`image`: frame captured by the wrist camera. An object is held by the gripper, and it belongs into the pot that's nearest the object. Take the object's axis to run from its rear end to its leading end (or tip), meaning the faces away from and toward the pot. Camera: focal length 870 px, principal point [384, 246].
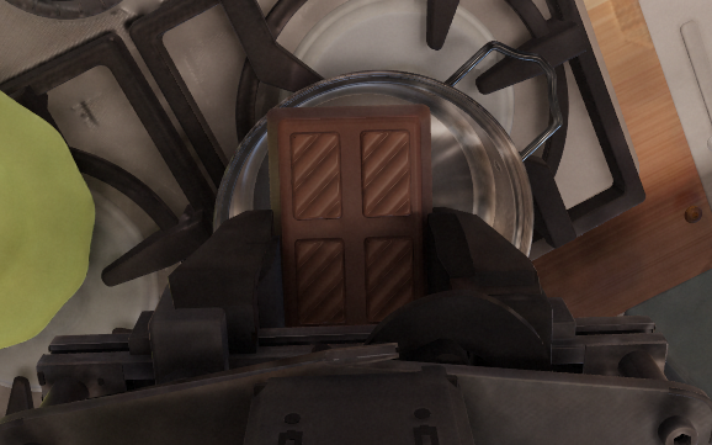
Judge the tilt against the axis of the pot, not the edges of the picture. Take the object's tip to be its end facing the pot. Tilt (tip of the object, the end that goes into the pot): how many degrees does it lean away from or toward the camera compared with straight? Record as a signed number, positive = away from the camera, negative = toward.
14°
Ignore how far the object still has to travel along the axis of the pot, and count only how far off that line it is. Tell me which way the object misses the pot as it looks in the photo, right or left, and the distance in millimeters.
Left, 8.7 millimeters
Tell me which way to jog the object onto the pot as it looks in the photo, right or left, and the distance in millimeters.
Right, 8.7 millimeters
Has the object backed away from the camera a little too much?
No
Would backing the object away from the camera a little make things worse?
No
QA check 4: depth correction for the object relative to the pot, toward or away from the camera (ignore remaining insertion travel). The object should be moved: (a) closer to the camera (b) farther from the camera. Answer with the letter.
b
